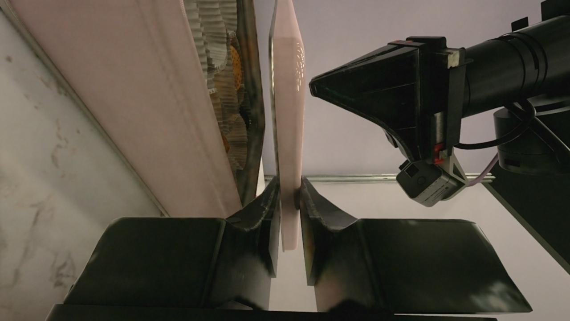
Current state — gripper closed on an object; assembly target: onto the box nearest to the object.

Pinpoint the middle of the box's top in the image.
(250, 95)
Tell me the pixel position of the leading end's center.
(279, 124)
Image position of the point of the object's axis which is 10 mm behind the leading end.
(290, 124)
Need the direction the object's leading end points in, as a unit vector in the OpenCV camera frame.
[-1.00, 0.02, 0.01]
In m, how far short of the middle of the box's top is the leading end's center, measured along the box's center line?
0.0261 m
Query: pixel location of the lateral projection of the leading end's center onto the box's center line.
(279, 94)
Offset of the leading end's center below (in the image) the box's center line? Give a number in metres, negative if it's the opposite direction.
0.0268
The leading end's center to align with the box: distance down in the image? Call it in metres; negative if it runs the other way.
-0.0268
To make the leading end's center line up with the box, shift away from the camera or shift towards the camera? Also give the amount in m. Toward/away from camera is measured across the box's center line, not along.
Unclear from this view: probably between 0.0180 m towards and 0.0020 m away. A closer look or another angle would help.
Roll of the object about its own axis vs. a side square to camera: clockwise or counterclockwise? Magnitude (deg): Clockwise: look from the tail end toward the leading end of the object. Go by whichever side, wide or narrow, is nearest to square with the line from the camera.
Counterclockwise, 34.4 degrees
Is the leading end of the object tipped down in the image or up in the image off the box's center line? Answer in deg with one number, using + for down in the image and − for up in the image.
1.0
